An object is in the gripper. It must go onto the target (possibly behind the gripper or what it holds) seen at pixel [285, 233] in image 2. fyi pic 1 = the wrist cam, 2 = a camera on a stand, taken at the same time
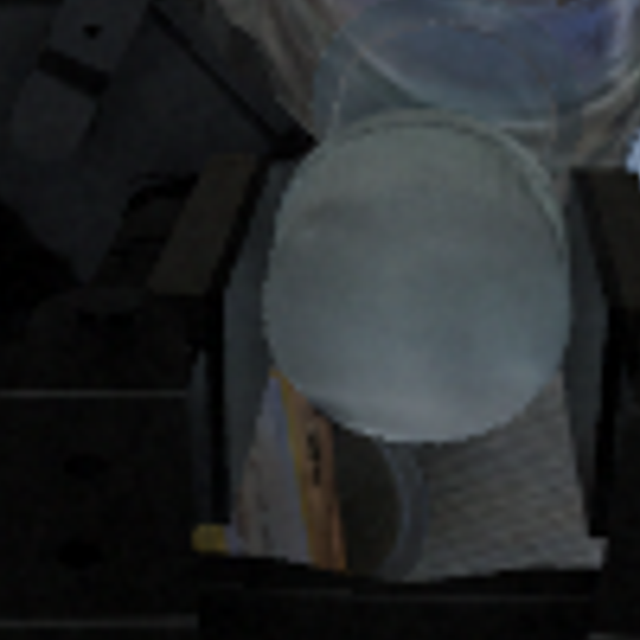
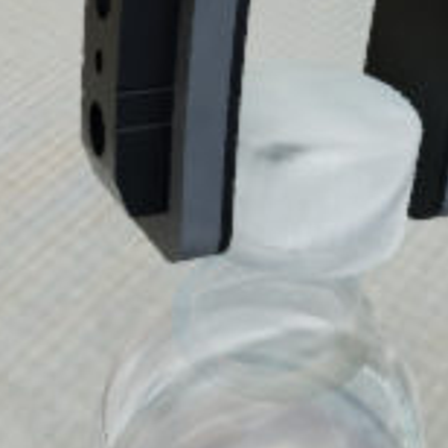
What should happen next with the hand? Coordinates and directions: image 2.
Tilt the object's tail end 10° toward the camera, pivoting on its leading end. Shift the object 0.7 mm left and 2.0 mm away from the camera. Then push it straight on.

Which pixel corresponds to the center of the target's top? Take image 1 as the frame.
(430, 197)

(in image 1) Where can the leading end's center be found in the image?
(421, 242)

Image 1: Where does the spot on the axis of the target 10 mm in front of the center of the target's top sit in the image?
(420, 255)

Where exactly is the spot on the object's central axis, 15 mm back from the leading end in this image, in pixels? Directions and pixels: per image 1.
(414, 316)

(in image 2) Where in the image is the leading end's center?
(293, 214)

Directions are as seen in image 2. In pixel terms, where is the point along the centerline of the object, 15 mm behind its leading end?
(308, 112)

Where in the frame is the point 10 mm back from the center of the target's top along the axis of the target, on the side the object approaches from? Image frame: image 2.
(294, 176)

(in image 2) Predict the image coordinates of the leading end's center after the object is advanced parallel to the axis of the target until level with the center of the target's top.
(288, 243)

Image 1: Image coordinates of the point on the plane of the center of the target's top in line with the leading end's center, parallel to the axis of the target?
(426, 212)
